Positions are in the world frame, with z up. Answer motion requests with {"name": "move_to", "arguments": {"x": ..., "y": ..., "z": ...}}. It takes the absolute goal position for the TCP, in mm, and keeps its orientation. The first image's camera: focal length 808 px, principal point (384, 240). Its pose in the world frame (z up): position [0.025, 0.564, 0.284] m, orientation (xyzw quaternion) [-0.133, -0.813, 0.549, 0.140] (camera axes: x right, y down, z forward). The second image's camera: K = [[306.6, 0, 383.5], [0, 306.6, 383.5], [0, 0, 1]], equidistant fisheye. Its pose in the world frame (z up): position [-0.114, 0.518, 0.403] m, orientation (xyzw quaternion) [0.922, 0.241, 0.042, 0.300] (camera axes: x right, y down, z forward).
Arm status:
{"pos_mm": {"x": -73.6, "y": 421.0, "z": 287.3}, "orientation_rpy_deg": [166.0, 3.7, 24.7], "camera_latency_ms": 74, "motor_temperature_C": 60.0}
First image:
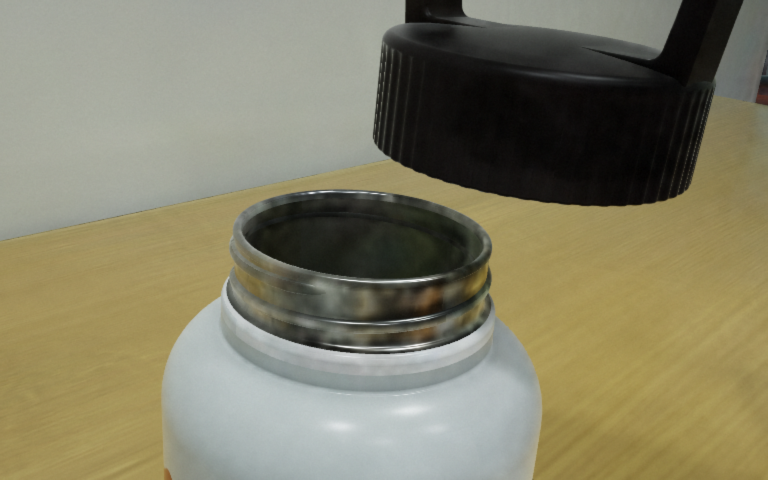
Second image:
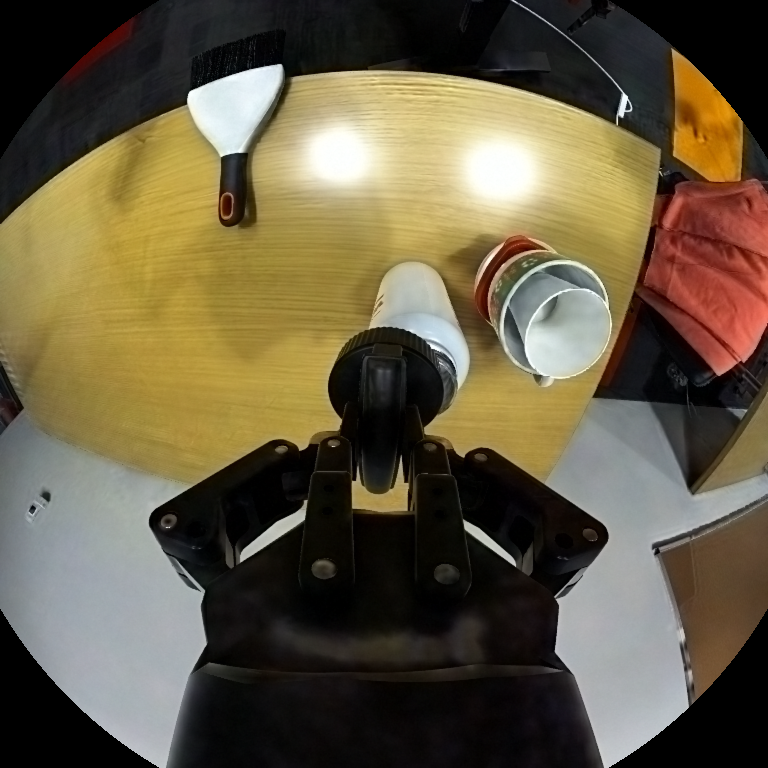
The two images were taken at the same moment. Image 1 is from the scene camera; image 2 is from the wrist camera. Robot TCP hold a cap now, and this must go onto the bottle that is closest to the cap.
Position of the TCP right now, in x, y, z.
{"x": -73.6, "y": 421.0, "z": 287.3}
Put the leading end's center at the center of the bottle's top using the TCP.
{"name": "move_to", "arguments": {"x": -42.0, "y": 407.8, "z": 267.2}}
